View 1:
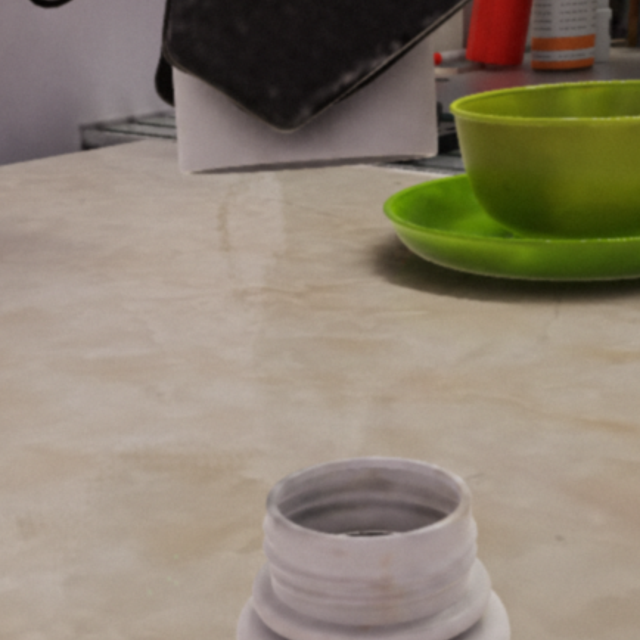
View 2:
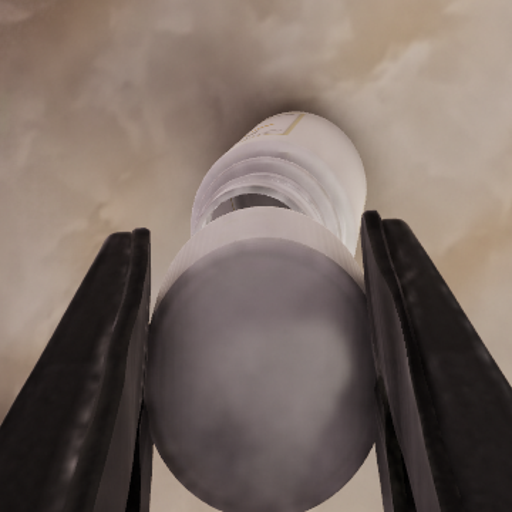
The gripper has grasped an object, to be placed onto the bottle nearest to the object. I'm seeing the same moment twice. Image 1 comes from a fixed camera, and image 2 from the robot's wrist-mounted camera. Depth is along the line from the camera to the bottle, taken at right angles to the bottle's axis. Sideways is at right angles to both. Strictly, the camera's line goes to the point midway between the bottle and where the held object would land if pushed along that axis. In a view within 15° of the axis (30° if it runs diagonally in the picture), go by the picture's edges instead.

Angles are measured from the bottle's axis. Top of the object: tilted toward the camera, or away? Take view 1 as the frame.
Away
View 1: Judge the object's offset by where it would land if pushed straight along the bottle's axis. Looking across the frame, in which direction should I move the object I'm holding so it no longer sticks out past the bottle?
To the right.
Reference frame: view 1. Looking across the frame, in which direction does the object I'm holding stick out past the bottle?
To the left.
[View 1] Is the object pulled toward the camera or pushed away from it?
pushed
